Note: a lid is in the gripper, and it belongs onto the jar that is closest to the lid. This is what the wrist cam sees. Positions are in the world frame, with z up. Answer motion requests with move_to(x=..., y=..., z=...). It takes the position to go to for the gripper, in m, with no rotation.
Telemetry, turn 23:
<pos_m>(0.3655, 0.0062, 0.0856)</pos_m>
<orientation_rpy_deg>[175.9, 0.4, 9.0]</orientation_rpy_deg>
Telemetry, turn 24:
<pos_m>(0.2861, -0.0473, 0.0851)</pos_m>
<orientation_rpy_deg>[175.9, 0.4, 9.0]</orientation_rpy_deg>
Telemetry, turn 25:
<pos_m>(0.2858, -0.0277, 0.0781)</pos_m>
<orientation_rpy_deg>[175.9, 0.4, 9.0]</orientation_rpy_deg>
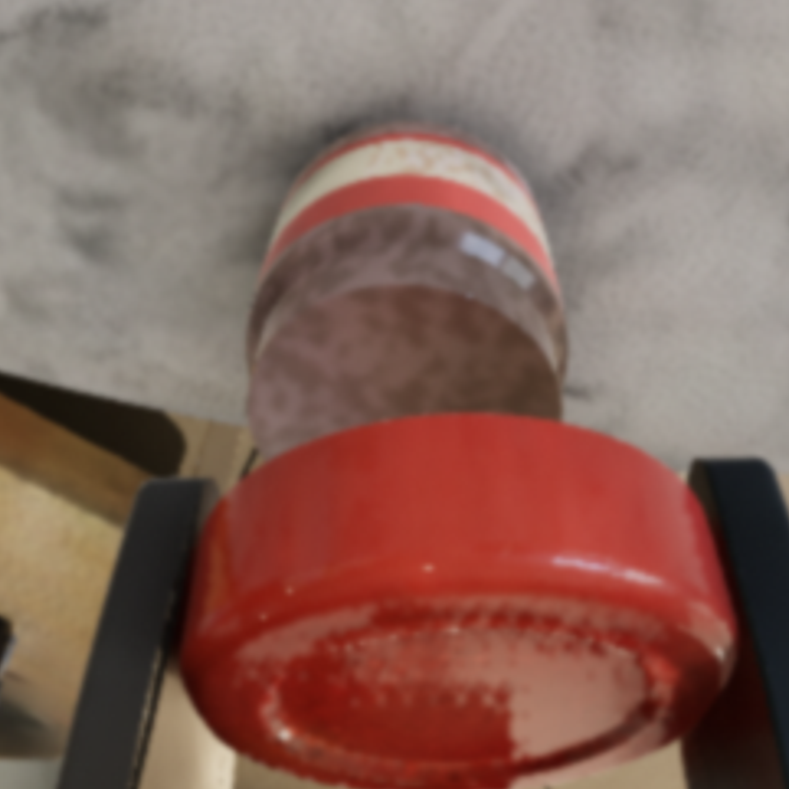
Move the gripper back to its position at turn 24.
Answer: move_to(x=0.2861, y=-0.0473, z=0.0851)
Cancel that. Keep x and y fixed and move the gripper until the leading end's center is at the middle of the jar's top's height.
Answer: move_to(x=0.2858, y=-0.0277, z=0.0416)
